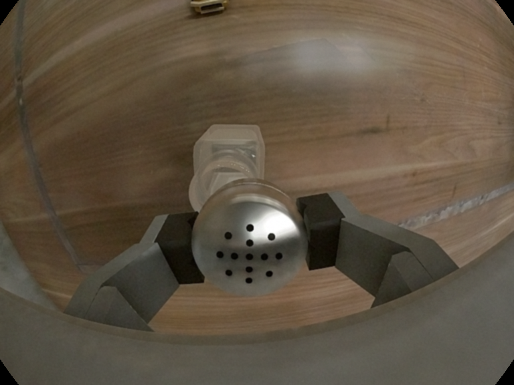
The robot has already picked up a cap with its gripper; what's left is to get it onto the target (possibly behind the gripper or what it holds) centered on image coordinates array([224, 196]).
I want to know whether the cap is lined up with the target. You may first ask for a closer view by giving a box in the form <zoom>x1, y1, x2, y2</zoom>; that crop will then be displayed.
<zoom>130, 150, 320, 340</zoom>
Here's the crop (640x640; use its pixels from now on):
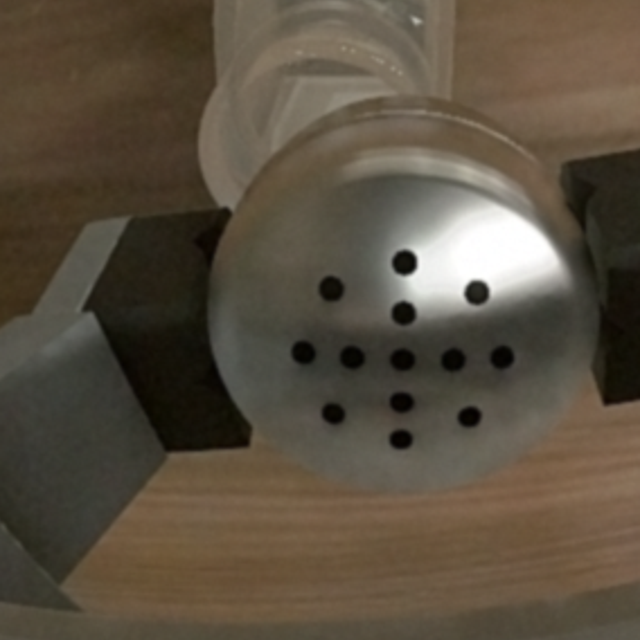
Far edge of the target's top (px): [316, 263]
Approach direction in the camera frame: [-0.06, -0.41, 0.91]
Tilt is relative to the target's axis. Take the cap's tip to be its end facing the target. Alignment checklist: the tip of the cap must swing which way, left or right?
left
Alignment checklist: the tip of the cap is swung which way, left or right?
right
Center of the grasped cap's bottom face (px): [405, 259]
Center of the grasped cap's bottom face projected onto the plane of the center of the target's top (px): [400, 177]
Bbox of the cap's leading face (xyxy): [244, 95, 567, 401]
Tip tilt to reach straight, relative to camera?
15° toward the camera.
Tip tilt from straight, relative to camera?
15° away from the camera.
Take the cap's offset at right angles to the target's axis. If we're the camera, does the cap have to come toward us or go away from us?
toward us
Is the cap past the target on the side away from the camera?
Yes
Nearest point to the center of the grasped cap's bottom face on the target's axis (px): [305, 237]
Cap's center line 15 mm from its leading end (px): [403, 318]
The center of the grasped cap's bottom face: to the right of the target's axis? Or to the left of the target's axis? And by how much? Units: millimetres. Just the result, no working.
10 mm right
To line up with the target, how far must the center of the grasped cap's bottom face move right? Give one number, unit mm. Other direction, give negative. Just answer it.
-10
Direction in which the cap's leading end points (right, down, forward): [-0.02, -0.16, 0.99]
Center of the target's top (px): [320, 158]
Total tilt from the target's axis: 15 degrees
